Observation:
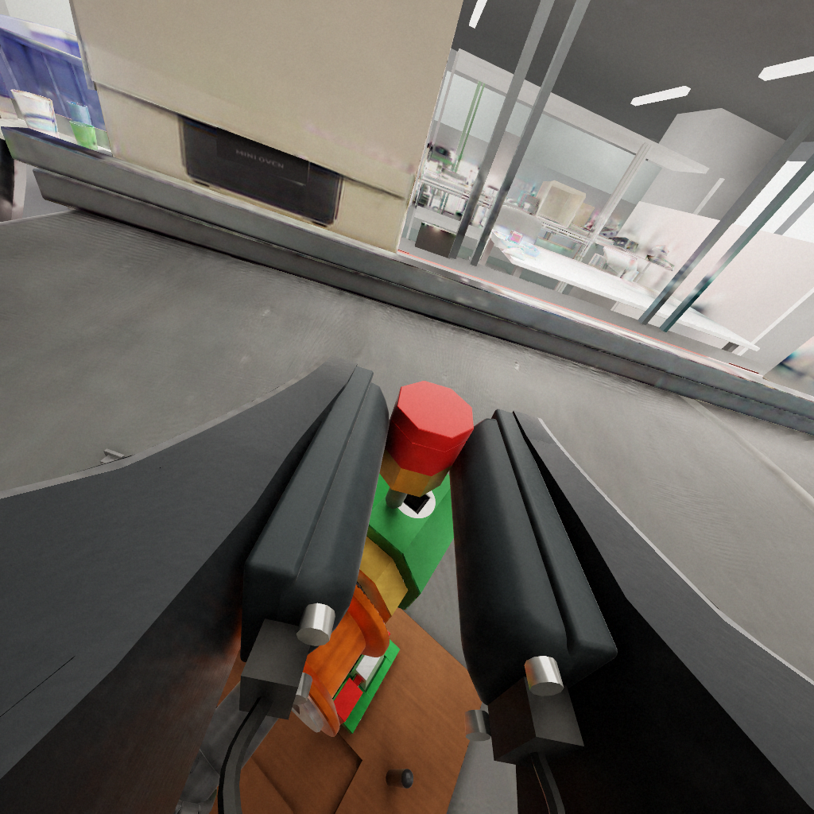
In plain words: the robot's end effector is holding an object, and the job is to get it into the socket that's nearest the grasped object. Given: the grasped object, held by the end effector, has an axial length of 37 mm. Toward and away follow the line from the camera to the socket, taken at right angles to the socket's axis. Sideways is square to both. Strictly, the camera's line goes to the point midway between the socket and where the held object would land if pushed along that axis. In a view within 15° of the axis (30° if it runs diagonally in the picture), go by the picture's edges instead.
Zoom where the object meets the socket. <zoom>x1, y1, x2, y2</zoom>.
<zoom>330, 430, 460, 560</zoom>
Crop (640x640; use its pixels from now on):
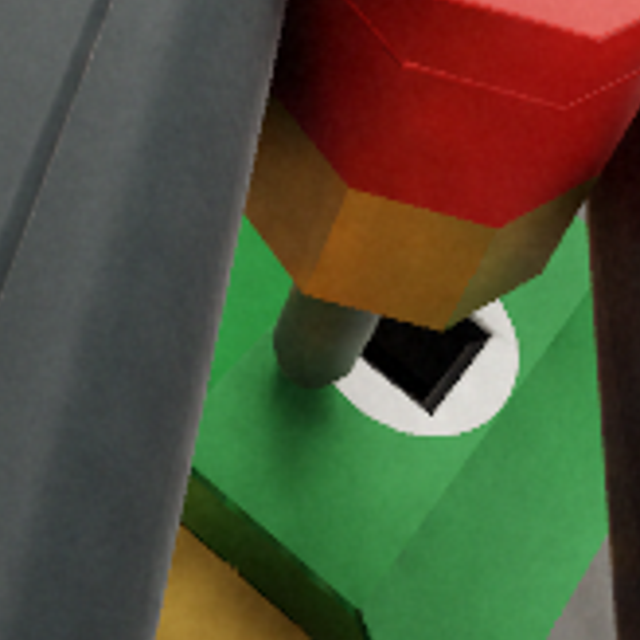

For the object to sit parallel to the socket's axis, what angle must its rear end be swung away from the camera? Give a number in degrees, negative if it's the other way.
1

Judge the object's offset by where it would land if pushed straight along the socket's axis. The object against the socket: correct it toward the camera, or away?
away

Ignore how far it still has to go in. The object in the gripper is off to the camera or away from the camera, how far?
To the camera, 6.0 mm.
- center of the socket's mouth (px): [415, 333]
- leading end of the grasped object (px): [307, 363]
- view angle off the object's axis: 34°
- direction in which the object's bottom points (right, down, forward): [-0.27, 0.73, 0.63]
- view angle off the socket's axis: 38°
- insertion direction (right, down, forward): [-0.29, 0.73, 0.62]
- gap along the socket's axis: 0.6 mm
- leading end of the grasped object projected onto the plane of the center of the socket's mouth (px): [304, 369]
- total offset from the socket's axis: 7.7 mm
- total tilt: 1°
